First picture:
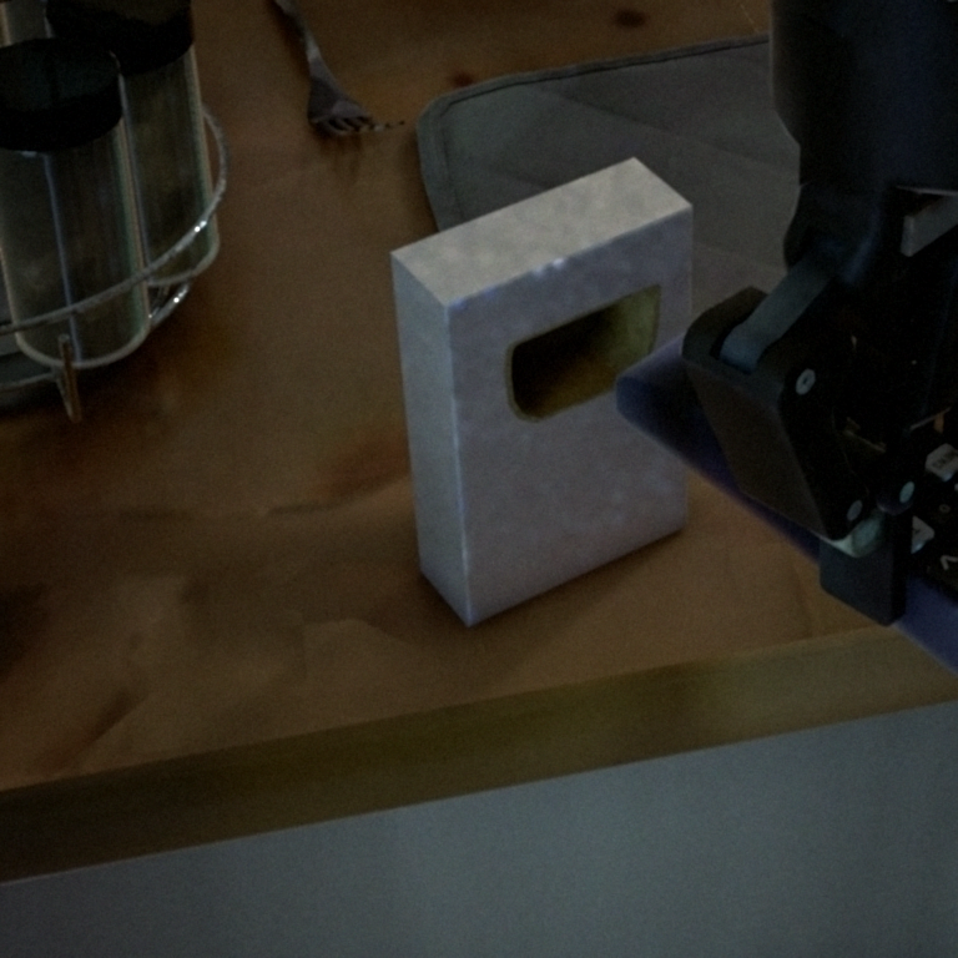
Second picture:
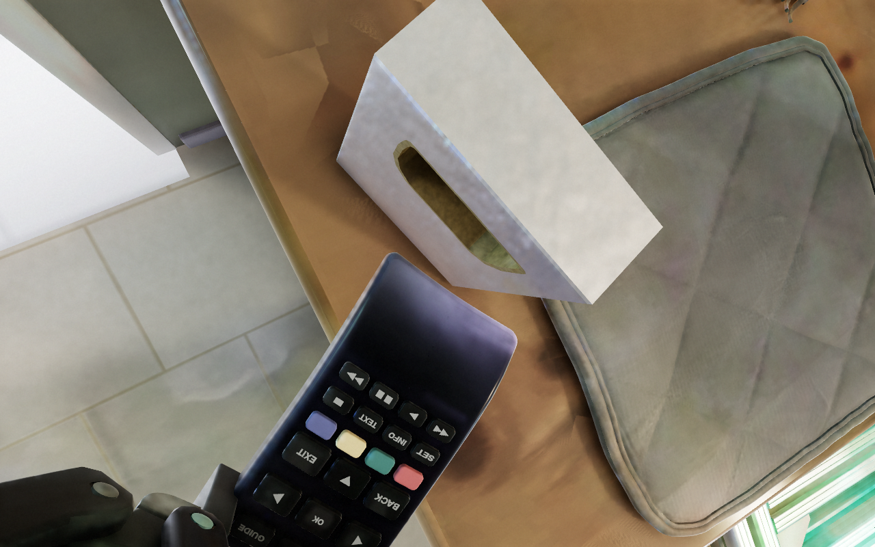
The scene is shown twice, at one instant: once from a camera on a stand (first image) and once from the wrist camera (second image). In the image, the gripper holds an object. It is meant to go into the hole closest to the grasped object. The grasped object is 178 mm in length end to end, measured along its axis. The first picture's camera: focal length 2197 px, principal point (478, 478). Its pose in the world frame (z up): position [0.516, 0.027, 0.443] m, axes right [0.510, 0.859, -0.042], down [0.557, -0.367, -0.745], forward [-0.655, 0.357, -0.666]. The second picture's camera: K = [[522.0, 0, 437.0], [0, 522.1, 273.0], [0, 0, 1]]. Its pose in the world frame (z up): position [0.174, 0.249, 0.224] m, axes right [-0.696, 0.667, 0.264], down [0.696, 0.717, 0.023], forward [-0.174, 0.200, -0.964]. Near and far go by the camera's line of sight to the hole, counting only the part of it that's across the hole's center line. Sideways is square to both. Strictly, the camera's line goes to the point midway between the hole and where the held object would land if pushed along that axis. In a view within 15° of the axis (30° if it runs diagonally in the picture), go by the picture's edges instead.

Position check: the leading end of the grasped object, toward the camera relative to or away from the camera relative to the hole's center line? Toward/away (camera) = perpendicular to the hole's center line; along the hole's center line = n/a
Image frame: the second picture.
toward
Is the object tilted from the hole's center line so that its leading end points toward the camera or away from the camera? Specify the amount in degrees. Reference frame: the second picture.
toward, 10°
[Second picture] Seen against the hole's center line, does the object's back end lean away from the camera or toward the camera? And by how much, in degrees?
away, 10°
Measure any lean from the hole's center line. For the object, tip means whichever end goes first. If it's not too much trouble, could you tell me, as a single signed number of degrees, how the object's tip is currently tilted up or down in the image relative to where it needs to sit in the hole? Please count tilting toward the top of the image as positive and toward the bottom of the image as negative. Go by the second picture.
+10°
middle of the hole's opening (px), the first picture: (583, 358)
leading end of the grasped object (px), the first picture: (667, 354)
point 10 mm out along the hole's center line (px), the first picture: (604, 378)
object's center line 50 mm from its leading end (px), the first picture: (811, 462)
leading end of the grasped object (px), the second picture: (455, 290)
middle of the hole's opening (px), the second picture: (452, 212)
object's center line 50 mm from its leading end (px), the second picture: (352, 436)
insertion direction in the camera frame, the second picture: [0.70, -0.70, 0.17]
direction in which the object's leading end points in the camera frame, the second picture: [0.57, -0.82, 0.00]
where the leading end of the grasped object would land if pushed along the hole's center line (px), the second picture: (493, 251)
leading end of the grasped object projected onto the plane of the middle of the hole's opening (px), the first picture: (633, 323)
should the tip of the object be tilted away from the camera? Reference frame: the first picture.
yes
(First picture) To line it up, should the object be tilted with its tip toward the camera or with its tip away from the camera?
Tilt it 13° with its tip away from the camera.
